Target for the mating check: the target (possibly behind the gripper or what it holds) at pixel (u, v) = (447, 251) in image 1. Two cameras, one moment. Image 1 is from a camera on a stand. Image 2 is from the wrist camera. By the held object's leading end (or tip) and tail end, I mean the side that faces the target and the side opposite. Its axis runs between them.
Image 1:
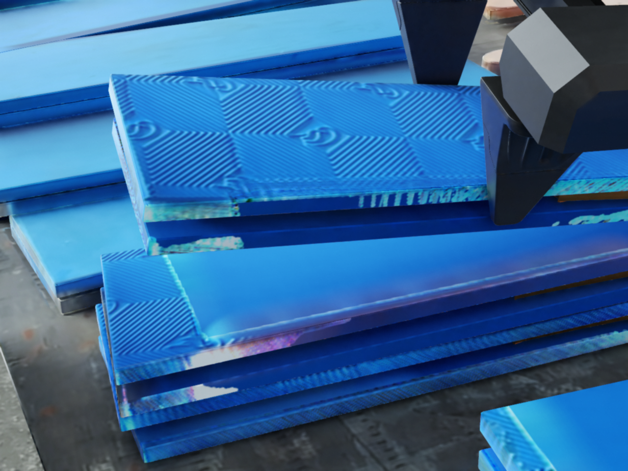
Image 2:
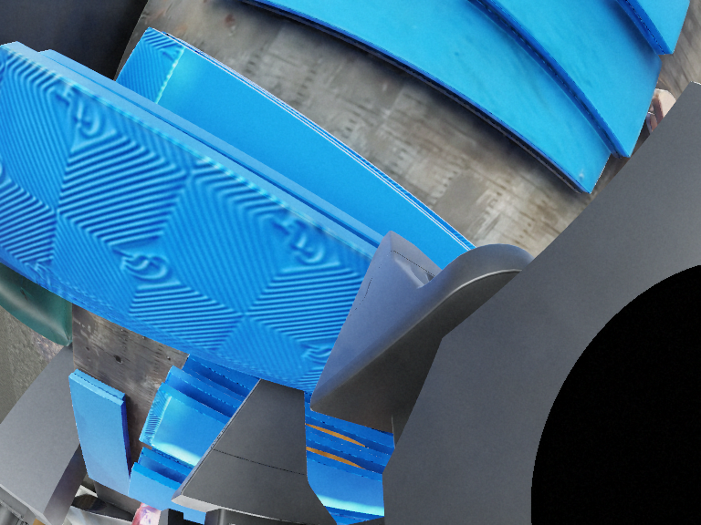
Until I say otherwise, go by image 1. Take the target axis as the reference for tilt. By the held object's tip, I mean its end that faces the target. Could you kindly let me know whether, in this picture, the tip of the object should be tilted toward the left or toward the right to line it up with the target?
The tip should be tilted toward the right.
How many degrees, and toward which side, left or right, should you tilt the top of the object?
13 degrees, left
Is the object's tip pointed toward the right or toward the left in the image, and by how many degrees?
Toward the left, 13°
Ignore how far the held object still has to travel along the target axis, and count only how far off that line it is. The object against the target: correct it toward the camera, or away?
away
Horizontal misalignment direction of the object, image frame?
right
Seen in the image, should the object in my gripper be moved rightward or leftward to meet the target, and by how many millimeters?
Leftward, 13.2 mm
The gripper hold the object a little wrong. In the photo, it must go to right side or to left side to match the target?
Left side
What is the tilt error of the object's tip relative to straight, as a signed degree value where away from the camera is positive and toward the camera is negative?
+4°
